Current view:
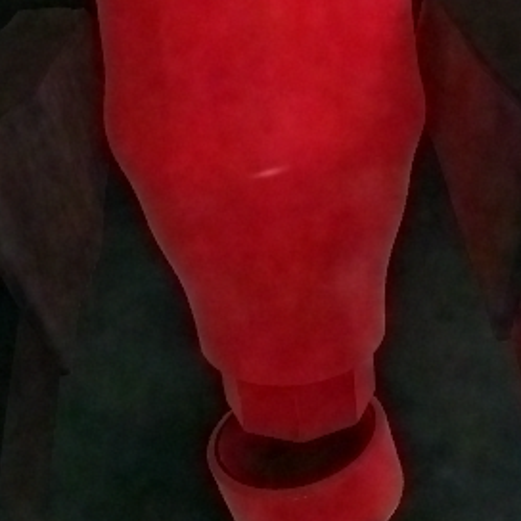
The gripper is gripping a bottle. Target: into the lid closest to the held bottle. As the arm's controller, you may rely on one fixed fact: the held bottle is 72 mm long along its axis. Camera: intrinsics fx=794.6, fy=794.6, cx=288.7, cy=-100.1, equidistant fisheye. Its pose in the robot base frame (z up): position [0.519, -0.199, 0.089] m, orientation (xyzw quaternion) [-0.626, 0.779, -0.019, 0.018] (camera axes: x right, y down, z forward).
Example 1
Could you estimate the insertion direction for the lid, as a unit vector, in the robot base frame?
[-0.99, -0.04, -0.12]

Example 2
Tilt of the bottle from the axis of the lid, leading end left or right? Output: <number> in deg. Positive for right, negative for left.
-9

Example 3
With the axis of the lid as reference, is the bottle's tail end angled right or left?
right

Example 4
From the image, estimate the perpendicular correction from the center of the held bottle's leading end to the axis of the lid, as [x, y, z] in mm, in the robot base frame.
[-0.1, 2.1, -0.2]

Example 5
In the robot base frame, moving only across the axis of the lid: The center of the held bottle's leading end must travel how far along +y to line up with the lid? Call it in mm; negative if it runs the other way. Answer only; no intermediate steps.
+2
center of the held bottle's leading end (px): (300, 395)
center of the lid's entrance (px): (293, 431)
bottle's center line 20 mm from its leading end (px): (281, 240)
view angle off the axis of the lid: 49 degrees
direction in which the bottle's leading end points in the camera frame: [0.10, 0.99, 0.06]
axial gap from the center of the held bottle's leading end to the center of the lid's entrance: 5 mm
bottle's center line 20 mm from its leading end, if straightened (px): (249, 245)
